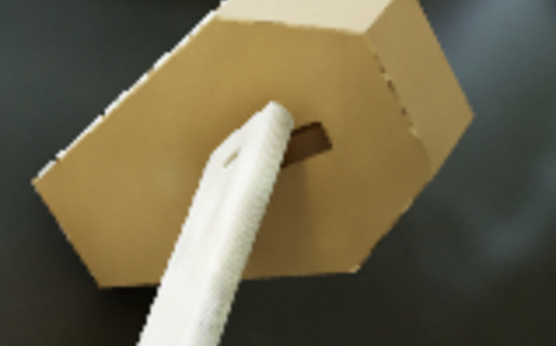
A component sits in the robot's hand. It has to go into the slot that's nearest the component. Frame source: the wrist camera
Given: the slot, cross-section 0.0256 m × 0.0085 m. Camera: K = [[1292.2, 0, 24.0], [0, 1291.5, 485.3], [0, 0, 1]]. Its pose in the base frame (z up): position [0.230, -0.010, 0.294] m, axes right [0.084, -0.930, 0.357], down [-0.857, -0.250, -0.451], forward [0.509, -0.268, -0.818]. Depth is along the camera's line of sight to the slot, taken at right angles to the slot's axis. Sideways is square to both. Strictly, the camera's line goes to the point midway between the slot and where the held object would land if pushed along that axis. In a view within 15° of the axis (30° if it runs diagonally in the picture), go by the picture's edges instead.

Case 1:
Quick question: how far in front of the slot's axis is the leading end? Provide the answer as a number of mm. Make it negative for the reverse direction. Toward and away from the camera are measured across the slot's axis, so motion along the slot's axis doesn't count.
0
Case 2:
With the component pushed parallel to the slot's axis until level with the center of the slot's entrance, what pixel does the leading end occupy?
(259, 126)
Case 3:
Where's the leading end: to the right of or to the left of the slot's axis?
left
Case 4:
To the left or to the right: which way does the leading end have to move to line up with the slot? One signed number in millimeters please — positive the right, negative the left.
9
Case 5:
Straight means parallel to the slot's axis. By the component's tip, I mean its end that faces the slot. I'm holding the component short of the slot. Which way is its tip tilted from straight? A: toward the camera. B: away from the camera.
B
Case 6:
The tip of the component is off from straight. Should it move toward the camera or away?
toward
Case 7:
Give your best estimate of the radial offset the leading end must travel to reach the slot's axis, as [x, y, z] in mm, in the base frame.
[-4.3, -8.1, -0.4]
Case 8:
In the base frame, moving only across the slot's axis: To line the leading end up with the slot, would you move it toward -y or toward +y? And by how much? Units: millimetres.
-y, 8 mm
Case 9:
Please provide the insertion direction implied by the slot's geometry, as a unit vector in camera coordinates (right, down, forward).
[0.51, -0.64, 0.58]
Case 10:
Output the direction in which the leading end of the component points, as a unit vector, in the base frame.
[0.94, -0.31, -0.13]
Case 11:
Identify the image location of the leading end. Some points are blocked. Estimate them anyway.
(253, 133)
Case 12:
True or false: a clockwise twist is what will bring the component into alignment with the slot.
True
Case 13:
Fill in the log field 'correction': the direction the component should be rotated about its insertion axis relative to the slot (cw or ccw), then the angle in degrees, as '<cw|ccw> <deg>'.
cw 13
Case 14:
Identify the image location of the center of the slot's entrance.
(286, 149)
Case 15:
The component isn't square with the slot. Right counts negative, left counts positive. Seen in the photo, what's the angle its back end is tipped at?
-10°
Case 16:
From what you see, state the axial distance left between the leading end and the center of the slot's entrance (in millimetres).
4 mm
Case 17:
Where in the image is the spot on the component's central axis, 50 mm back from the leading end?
(210, 238)
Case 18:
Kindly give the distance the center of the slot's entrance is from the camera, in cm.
35.4 cm
